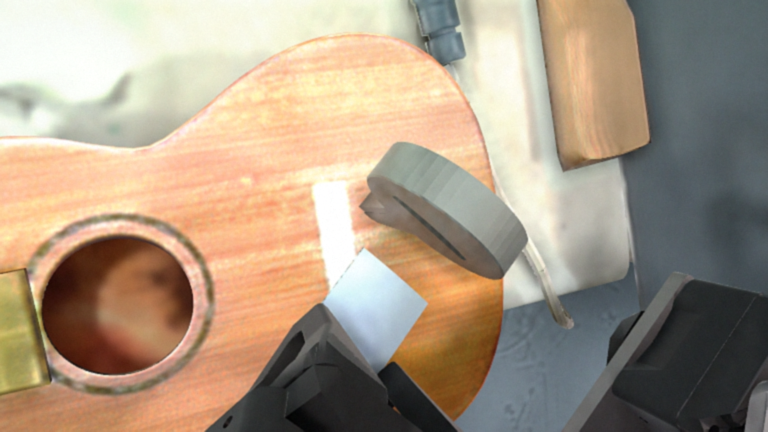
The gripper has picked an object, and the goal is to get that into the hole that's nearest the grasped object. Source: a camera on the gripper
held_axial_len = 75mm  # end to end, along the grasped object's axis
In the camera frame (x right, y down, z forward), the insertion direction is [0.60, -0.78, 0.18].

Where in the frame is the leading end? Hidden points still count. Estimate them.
(396, 276)

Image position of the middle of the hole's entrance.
(432, 229)

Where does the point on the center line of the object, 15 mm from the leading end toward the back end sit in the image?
(372, 308)

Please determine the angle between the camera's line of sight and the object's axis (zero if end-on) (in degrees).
79

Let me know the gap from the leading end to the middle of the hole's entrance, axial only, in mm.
20.9

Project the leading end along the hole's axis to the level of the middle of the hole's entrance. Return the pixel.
(429, 232)

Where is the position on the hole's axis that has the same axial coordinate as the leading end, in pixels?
(398, 274)

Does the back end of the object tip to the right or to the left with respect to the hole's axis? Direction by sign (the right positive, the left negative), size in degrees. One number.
1

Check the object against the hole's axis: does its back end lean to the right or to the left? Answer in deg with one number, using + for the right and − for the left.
1

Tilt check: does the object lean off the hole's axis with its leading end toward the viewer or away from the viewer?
away

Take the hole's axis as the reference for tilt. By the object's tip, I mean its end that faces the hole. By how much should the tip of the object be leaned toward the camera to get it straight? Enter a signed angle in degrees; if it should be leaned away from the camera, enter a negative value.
4°

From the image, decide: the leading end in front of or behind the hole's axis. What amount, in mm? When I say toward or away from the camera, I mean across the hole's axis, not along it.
6.1 mm behind

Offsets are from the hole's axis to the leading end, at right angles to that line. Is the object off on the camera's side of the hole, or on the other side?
the other side
